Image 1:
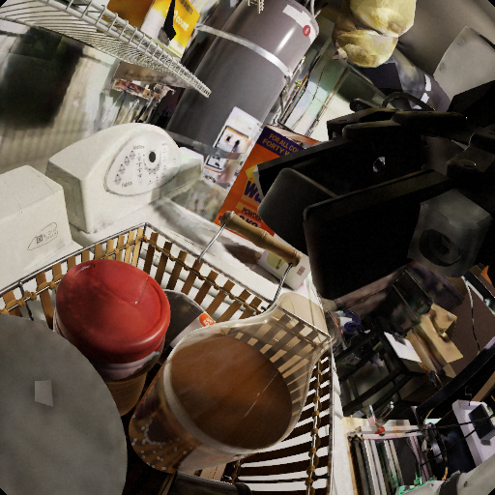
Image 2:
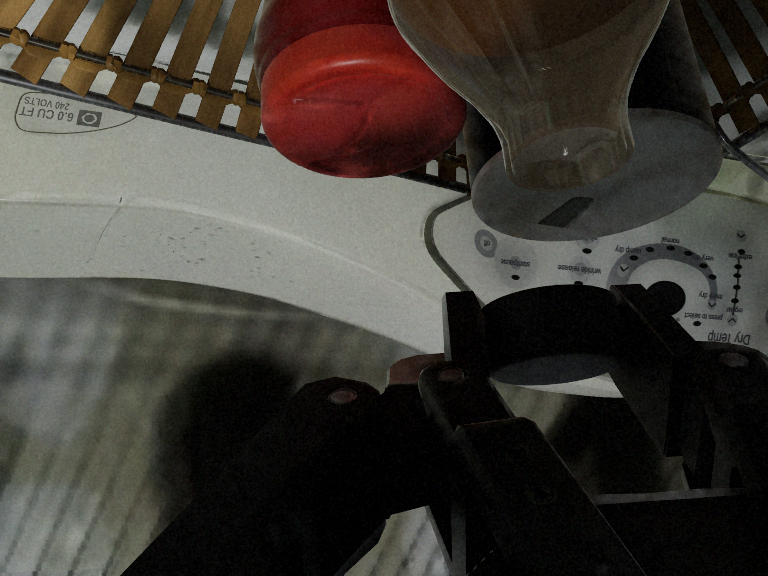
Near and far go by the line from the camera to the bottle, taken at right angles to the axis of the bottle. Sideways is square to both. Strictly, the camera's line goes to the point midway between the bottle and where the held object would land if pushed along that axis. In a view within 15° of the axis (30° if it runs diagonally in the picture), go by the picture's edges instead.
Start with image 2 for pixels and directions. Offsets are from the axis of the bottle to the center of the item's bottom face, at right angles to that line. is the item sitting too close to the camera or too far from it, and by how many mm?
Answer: too far from the camera, 17.8 mm

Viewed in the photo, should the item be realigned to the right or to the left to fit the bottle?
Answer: Right

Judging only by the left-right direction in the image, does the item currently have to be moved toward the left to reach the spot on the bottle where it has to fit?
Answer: No

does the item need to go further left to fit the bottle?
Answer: no
